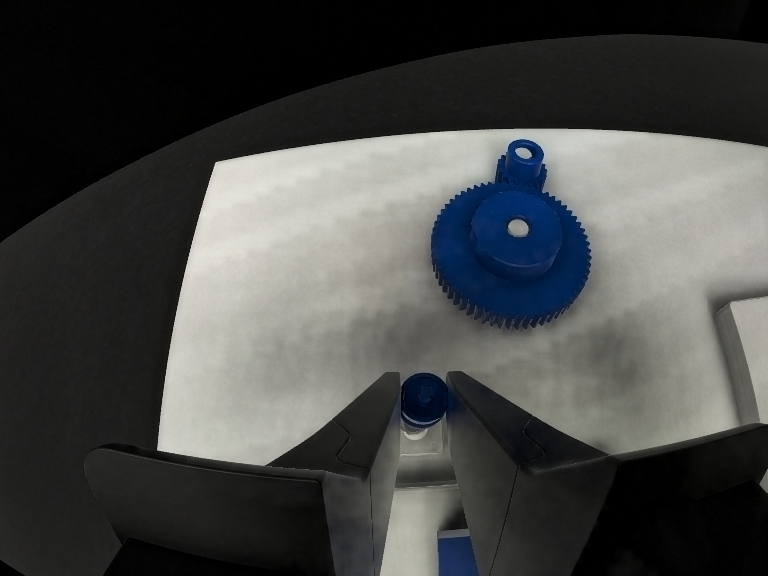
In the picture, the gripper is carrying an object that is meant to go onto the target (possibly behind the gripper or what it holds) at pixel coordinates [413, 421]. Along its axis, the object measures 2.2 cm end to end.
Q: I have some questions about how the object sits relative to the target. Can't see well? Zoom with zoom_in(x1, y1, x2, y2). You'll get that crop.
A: zoom_in(380, 360, 490, 470)
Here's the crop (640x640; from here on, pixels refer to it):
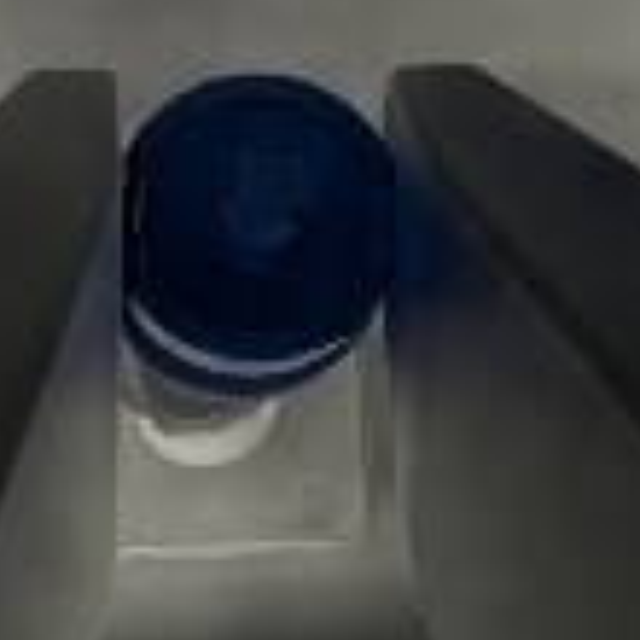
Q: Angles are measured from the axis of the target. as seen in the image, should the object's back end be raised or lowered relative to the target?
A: it should be raised.
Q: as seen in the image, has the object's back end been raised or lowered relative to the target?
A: it's been lowered.
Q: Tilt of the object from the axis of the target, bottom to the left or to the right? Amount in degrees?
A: left, 5°
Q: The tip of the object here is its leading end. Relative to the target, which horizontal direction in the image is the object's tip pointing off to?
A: Left
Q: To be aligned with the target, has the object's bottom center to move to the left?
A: yes
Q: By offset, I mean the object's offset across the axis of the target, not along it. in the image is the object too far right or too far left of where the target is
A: too far right
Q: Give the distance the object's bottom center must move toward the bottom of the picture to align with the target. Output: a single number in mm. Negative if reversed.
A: +4
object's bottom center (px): [238, 263]
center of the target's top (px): [194, 358]
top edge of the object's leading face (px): [235, 125]
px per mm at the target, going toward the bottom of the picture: 19.3
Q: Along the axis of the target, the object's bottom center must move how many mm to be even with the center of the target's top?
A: Can't tell exactly when looking along the axis: probably 0 to 10 mm. A look from the side would help.
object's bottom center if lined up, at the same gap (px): [191, 350]
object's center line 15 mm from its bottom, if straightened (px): [231, 201]
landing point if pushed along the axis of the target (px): [239, 273]
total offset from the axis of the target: 5 mm
